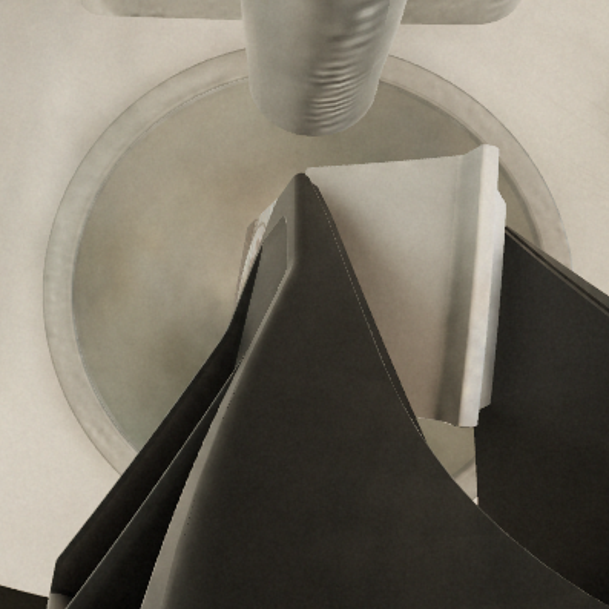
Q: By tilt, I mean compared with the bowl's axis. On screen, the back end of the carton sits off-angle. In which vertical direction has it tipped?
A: Up

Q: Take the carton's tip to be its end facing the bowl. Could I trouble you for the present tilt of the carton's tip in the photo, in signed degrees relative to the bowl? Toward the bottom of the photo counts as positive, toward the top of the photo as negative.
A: +2°

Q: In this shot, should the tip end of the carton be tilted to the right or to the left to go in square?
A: It should be tilted to the right.

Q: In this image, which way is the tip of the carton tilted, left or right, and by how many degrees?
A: Left, 12 degrees

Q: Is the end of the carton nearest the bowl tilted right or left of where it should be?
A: left

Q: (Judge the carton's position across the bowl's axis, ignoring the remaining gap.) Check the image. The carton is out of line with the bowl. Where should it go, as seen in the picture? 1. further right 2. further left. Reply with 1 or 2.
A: 1

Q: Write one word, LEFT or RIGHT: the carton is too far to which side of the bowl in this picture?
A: LEFT

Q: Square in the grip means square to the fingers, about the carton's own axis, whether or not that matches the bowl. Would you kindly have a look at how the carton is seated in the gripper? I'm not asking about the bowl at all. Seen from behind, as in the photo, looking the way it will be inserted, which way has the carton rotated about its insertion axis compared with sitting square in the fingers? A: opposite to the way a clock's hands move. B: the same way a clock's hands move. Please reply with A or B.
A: A

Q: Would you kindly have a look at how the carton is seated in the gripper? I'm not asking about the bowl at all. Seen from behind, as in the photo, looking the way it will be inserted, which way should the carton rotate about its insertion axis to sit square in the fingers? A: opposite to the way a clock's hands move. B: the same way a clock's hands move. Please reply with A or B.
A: B
